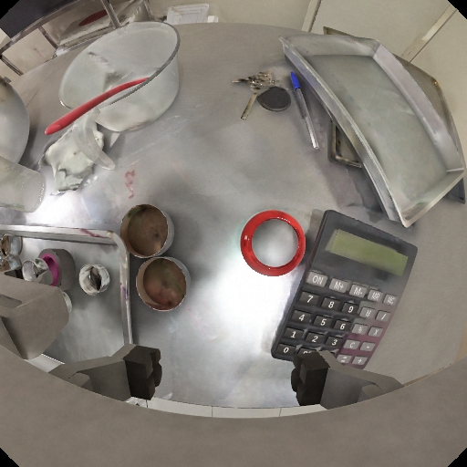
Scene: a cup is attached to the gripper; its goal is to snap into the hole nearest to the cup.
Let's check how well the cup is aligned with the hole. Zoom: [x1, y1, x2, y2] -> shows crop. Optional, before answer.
[0, 210, 100, 310]
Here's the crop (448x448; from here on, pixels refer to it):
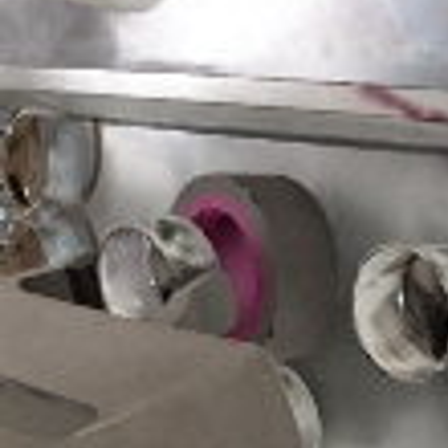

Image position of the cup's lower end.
(186, 274)

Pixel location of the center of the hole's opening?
(215, 272)

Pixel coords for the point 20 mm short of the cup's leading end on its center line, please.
(145, 291)

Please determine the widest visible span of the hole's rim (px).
129 px

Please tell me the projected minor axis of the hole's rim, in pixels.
75 px

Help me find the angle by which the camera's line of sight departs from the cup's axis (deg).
49.0 degrees

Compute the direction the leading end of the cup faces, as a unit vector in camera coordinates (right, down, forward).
[-0.07, -0.12, 0.99]

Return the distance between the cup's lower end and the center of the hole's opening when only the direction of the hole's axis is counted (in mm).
13.9 mm

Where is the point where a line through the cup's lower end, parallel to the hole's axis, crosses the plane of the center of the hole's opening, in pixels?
(214, 271)

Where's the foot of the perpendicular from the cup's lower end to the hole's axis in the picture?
(186, 275)

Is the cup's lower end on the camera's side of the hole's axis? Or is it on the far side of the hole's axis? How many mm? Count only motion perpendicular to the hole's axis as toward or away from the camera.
Can't tell exactly from this view: probably between 8.0 mm to the camera's side and 3.0 mm to the far side. I'd look again from closer, or from another side.

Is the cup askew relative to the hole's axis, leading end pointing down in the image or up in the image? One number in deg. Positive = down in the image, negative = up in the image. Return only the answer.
-11.0

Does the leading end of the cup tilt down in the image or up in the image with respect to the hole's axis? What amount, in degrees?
up, 11.0 degrees
